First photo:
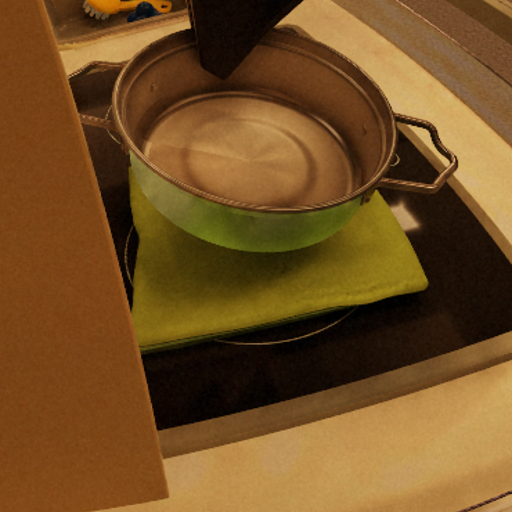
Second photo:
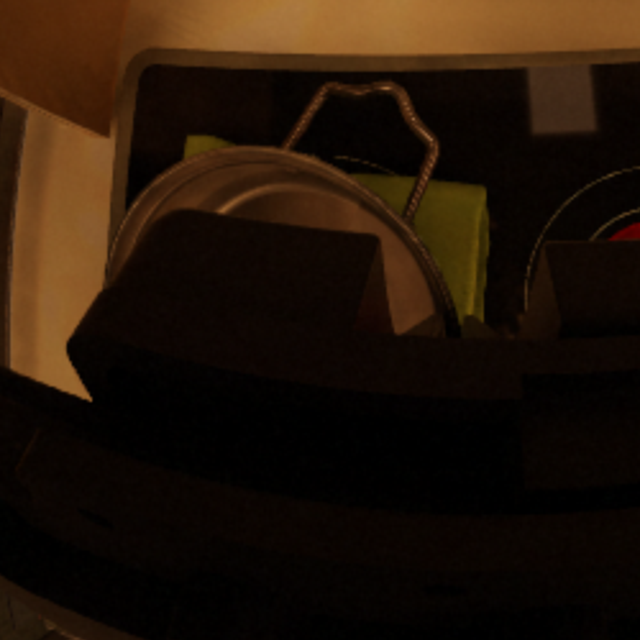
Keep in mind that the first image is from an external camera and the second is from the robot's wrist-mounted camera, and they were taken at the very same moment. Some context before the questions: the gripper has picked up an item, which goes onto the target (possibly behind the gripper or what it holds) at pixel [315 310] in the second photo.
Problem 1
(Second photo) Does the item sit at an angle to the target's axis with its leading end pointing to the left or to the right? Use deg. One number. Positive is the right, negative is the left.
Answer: 11
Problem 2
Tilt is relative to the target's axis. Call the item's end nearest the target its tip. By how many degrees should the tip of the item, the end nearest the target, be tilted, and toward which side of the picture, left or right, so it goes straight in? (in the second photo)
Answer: 11° to the left
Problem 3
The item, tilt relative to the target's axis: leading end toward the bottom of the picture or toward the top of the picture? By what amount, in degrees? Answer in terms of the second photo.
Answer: 8° up
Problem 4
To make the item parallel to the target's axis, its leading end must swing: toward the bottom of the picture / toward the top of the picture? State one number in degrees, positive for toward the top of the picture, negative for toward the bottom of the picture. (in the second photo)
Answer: -8
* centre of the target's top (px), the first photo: (254, 215)
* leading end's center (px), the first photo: (248, 163)
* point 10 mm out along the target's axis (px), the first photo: (253, 195)
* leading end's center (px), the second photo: (305, 316)
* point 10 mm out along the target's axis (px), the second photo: (309, 312)
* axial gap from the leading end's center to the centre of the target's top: 24 mm
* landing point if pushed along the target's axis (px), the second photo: (320, 309)
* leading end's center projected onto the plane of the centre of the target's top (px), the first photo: (252, 213)
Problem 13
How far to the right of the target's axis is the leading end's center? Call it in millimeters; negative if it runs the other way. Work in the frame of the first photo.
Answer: -1
